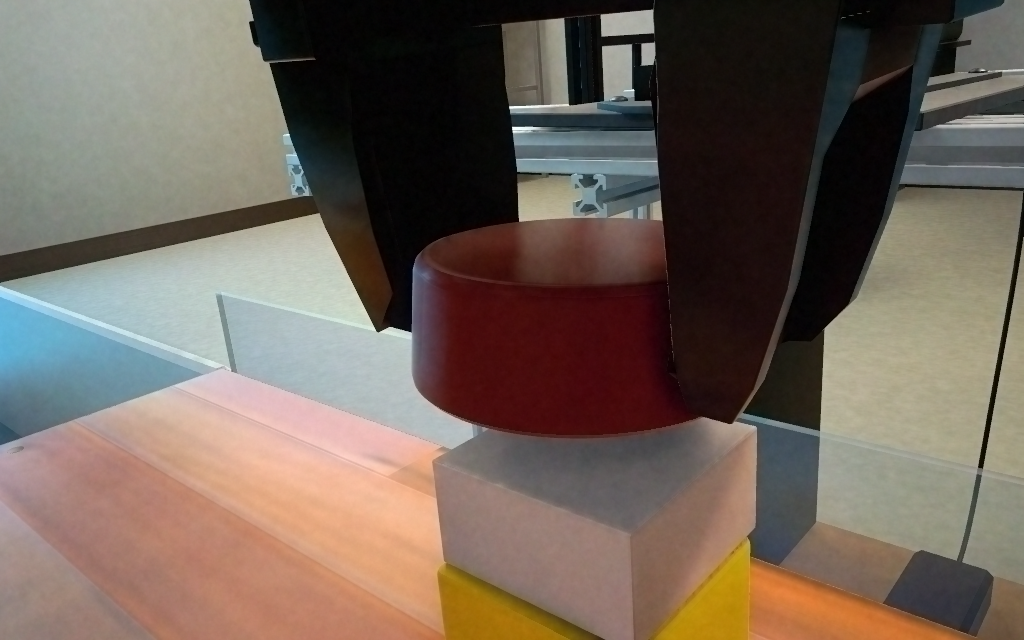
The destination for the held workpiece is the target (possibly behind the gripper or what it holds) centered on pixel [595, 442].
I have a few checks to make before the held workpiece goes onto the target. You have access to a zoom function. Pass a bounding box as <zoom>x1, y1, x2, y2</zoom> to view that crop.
<zoom>320, 20, 940, 640</zoom>
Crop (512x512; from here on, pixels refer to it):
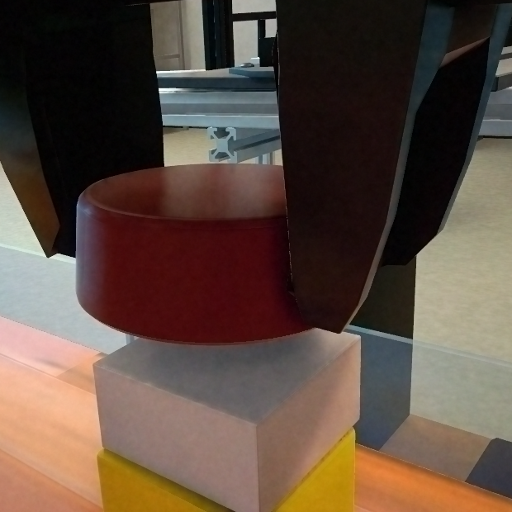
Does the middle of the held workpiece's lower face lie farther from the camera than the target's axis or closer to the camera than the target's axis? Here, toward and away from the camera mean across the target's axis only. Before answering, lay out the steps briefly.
Bottom at (212, 290), target at (227, 349)
Gap along the axis ≈ 8.3 mm
Pushed straight on, it lands at (215, 340)
Its miss has a component of 9.2 px farther from the camera
Scale that way ≈ 2.95 px/mm
Offset = 9.2 / 2.95 = 3.1 mm
Answer: farther
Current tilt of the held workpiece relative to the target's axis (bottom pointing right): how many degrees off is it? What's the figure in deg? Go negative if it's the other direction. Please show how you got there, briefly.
Bottom at (212, 290)
10 mm back along its center line: (211, 226)
If it were straight, that would be at (208, 226)
The difference has a component of 3.2 px right
At about 6.89 px/mm, that's 3.2 / 6.89 = 0.5 mm
Its tail end leans asin(0.5 / 10) = 3° that way, so its bottom points left
Answer: -3
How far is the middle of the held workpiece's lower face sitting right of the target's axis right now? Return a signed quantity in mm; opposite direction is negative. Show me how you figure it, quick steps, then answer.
Bottom at (212, 290), target at (227, 349)
Gap along the axis ≈ 8.3 mm
Pushed straight on, it lands at (215, 340)
Its miss has a component of 12.0 px left
Scale that way ≈ 6.62 px/mm
Offset = 12.0 / 6.62 = 1.8 mm
Answer: -1.8
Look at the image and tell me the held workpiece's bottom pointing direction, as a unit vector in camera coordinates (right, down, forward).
[0.03, 0.96, 0.29]
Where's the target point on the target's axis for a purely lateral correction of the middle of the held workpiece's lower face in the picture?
(225, 297)
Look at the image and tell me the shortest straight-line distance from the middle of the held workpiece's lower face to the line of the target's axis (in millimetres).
3.6 mm
